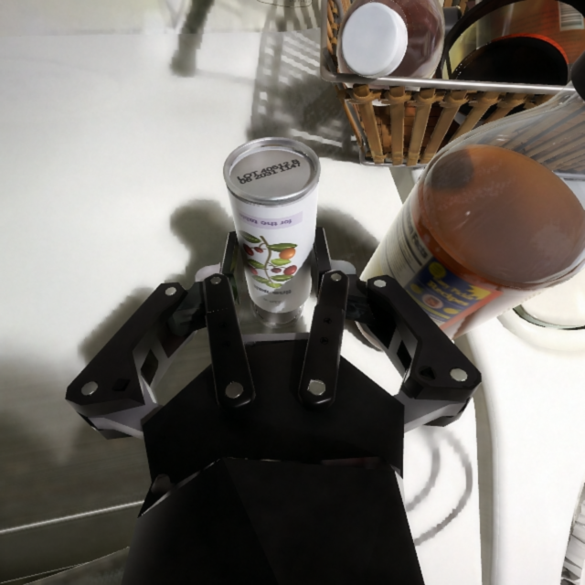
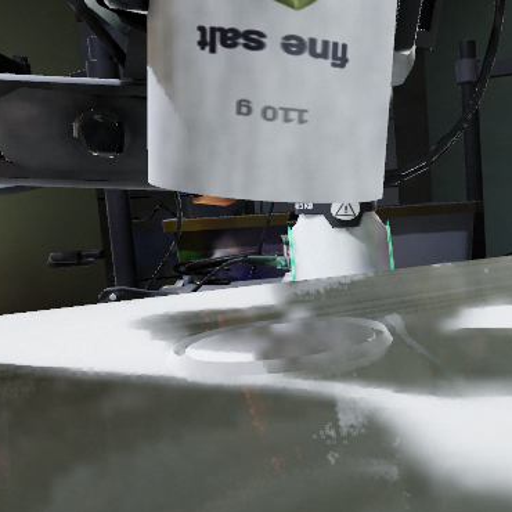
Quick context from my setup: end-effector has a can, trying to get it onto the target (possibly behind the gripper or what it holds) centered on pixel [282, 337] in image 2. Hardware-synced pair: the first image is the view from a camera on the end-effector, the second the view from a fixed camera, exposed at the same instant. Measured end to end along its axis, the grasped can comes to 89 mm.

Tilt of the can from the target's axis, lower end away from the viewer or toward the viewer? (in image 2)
Away

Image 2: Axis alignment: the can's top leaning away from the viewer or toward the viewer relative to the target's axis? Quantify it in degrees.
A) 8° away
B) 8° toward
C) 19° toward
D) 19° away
B

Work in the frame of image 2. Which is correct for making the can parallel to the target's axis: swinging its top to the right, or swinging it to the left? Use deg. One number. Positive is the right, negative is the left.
-7

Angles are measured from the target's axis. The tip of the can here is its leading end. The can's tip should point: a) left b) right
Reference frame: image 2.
b

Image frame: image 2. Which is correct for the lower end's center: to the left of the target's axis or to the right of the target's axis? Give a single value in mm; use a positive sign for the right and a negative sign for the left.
0.1
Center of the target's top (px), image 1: (278, 300)
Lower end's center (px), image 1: (279, 285)
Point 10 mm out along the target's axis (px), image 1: (278, 295)
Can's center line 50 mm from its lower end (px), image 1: (276, 231)
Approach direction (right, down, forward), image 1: [-0.09, 0.40, 0.91]
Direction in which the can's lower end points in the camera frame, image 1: [0.01, 0.54, 0.84]
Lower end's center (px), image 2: (270, 187)
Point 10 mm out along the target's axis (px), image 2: (278, 283)
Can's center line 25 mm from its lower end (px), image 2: (275, 41)
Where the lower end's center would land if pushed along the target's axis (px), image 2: (283, 336)
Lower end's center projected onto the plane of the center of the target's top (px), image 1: (277, 301)

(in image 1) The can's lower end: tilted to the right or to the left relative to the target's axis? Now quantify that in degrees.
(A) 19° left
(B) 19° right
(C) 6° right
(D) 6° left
C
